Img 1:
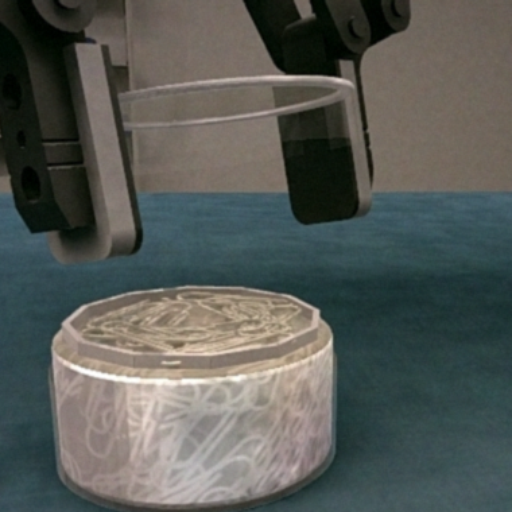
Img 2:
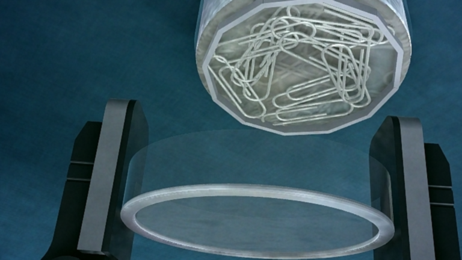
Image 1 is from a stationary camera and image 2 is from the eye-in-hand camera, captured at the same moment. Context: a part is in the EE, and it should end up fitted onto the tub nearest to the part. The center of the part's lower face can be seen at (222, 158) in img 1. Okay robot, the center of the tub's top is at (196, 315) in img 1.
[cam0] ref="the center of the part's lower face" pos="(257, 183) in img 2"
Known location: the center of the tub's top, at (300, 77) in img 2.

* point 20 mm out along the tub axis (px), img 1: (193, 224)
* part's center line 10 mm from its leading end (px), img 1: (214, 111)
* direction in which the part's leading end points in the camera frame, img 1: [0.13, 0.98, 0.16]
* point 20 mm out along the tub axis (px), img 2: (301, 136)
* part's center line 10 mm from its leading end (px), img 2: (255, 224)
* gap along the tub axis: 0.033 m
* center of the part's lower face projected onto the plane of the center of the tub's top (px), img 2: (262, 81)
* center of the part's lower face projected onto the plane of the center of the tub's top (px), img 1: (225, 304)
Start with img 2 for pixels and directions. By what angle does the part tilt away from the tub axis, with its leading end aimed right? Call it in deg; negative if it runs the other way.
1
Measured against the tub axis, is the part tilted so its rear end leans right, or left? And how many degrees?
left, 1°
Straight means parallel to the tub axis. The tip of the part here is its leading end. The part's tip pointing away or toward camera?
toward
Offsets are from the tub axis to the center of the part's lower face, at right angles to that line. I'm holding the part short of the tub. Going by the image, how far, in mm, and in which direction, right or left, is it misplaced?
11 mm, left
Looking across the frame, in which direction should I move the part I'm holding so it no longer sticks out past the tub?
To the right.
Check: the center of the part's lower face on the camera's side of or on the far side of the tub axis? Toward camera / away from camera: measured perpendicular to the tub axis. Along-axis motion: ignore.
far side
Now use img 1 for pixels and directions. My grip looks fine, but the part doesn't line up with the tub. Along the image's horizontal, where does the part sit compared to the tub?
To the right of it.
